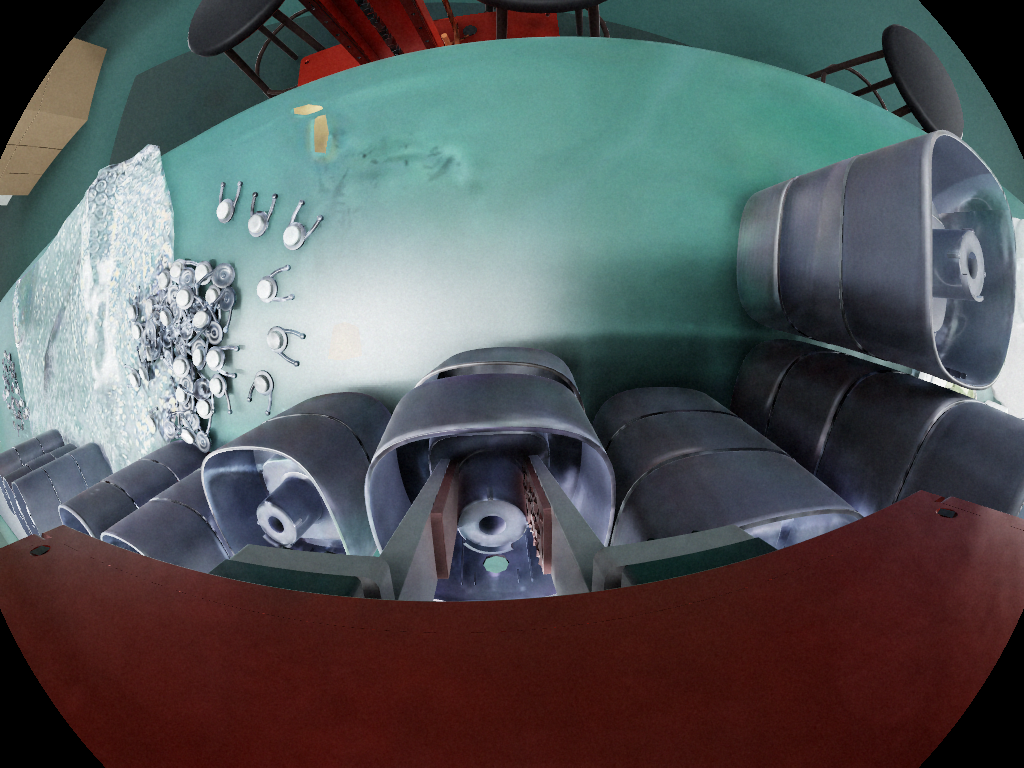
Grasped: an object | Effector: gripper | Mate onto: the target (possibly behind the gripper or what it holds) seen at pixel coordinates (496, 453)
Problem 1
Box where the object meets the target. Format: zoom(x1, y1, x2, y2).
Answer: zoom(320, 270, 670, 620)
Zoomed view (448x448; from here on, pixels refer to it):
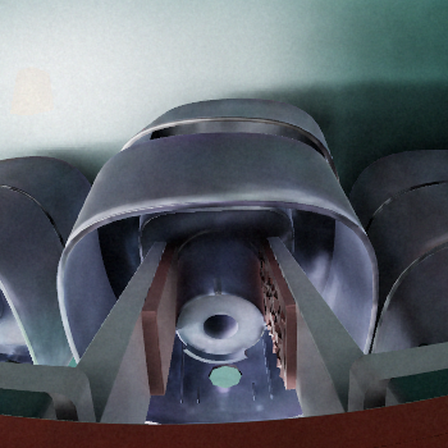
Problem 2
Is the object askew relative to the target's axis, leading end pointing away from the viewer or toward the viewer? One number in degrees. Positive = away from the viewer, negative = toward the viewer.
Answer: -6
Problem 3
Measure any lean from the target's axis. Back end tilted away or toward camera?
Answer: away
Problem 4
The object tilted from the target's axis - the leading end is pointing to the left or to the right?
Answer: left
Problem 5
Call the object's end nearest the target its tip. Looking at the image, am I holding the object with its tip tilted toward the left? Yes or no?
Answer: Yes
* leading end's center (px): (217, 247)
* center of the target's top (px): (225, 235)
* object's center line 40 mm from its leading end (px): (220, 333)
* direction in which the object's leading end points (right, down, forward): [-0.07, -0.39, 0.92]
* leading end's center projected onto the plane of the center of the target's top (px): (221, 234)
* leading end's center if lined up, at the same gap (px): (221, 247)
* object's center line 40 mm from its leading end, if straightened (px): (198, 315)
